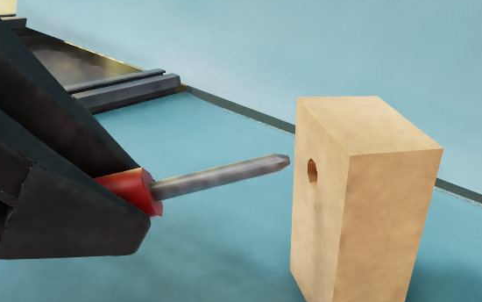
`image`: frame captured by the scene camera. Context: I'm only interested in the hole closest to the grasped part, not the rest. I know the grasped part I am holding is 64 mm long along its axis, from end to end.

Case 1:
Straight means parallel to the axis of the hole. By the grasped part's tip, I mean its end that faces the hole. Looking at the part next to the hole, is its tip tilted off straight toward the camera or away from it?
Its tip is tilted off toward the camera.

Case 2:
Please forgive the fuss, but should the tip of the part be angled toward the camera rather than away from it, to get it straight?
No

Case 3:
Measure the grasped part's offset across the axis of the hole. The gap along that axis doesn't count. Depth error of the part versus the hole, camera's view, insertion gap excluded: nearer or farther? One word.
nearer

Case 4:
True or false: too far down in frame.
False

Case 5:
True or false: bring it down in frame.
True

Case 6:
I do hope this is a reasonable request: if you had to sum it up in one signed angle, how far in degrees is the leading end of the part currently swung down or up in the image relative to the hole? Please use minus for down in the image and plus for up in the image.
+9°

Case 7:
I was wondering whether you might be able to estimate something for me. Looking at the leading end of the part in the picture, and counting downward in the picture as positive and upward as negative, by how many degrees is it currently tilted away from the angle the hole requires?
-9°

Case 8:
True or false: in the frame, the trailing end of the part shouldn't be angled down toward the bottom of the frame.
True
